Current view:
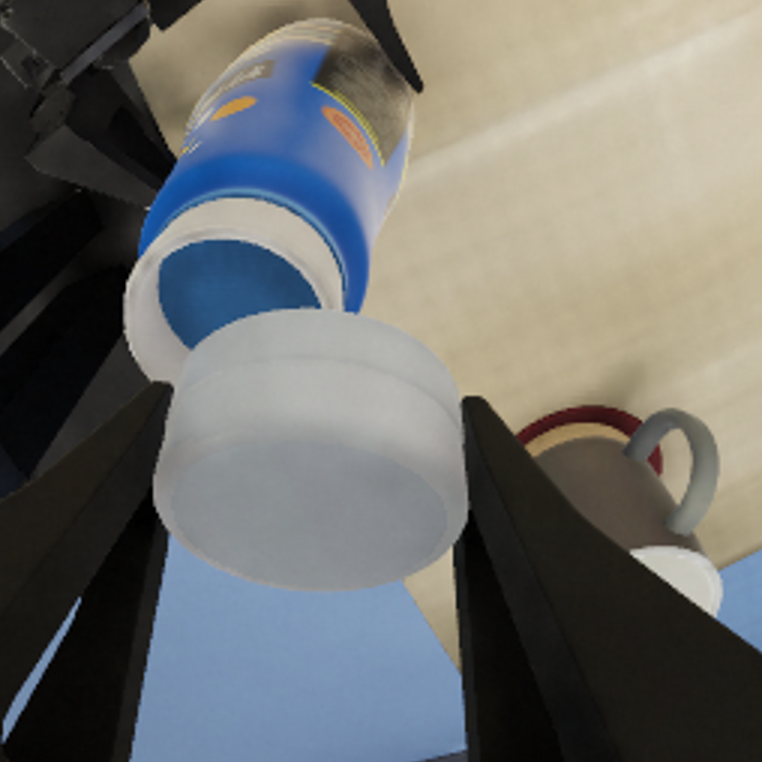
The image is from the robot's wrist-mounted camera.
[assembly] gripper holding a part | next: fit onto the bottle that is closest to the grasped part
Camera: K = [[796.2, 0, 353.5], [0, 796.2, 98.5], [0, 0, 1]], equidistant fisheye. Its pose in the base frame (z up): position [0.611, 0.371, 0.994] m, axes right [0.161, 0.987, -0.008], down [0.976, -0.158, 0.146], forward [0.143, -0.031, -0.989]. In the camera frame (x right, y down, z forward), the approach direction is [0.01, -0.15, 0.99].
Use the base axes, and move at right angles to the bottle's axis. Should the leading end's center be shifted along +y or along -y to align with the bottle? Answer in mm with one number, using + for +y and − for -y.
-12.9
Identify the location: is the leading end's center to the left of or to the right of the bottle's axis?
Right
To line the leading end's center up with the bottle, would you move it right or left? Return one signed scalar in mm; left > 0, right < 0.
15.5
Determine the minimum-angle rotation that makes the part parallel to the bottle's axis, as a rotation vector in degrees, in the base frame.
[-4, -17, 0]
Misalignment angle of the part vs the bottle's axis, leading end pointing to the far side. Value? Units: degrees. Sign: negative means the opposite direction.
-17
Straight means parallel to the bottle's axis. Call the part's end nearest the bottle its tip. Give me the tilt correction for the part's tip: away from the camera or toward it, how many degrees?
Away from the camera, 17°
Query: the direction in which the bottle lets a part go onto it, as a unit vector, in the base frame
[0.00, 0.00, -1.00]
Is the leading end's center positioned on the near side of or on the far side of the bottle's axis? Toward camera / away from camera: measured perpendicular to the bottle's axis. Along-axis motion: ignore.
Far side
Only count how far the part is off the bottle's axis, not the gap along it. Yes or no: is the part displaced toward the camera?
No
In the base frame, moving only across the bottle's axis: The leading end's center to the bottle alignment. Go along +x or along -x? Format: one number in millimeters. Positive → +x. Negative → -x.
-9.5
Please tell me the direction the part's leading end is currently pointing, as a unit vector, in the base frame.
[-0.30, 0.07, -0.95]
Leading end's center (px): [317, 410]
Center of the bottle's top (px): [229, 330]
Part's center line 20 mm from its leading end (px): [308, 523]
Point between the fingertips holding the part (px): [315, 423]
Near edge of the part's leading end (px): [349, 309]
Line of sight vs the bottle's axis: 27°
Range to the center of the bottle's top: 12.6 cm
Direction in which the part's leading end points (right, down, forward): [0.02, -0.44, 0.90]
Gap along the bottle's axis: 11.6 mm
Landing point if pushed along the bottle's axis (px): [321, 373]
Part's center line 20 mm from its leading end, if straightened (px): [309, 491]
